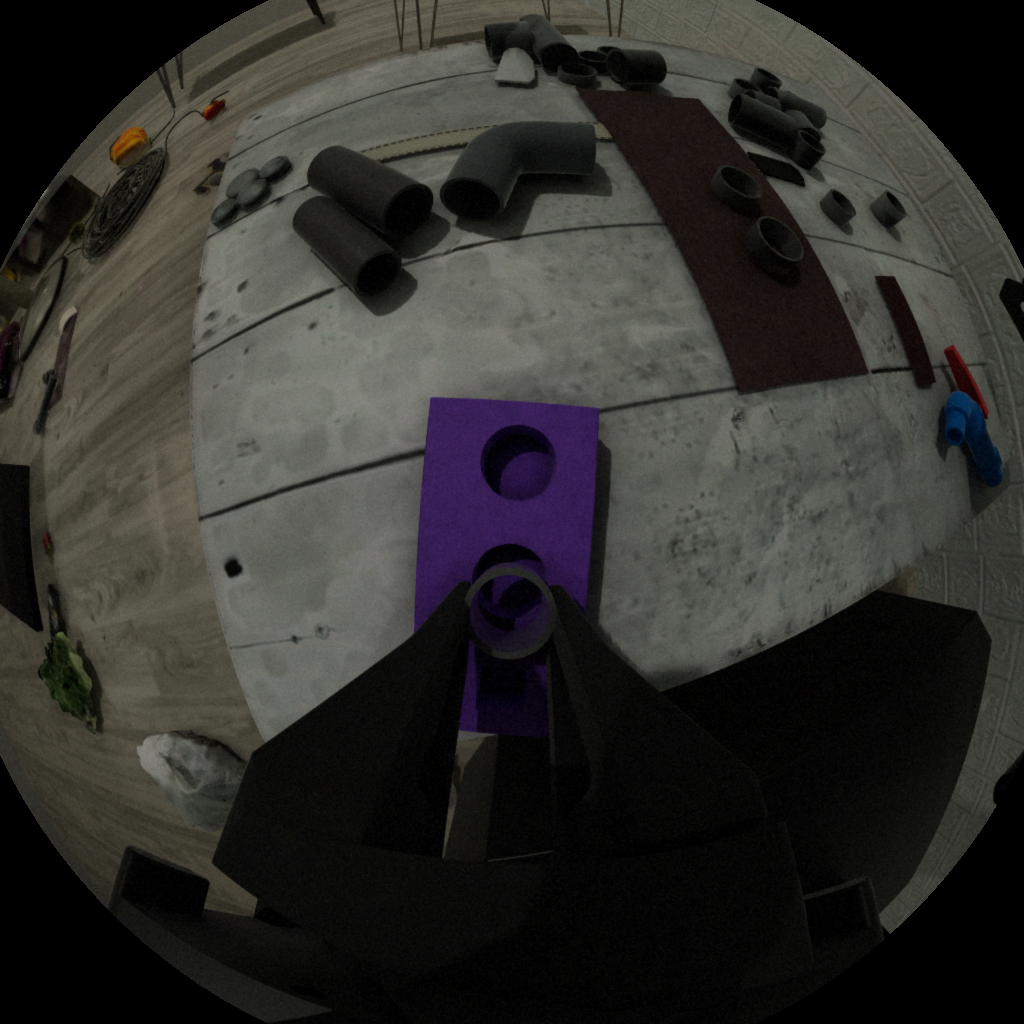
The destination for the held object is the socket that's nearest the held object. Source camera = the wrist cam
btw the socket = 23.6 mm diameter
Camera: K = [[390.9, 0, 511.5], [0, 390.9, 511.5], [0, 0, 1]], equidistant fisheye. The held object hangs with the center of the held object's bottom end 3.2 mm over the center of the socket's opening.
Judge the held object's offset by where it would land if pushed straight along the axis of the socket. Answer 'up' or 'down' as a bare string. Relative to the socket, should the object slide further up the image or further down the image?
up
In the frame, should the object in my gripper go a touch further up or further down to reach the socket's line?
up
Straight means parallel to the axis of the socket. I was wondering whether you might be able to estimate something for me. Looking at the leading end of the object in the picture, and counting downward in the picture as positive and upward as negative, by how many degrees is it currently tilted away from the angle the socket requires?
+4°
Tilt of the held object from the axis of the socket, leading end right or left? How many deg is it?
1° left
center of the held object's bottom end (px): (509,599)
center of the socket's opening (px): (509,581)
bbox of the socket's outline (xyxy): [471, 543, 547, 618]
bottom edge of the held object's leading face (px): (509,636)
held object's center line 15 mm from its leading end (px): (509,608)
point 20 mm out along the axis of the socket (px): (507,594)
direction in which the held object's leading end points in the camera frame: [0.00, 0.08, 1.00]
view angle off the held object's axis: 9°
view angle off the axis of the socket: 10°
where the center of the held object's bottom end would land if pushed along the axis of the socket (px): (510,597)
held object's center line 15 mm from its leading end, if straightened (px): (508,611)
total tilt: 4°
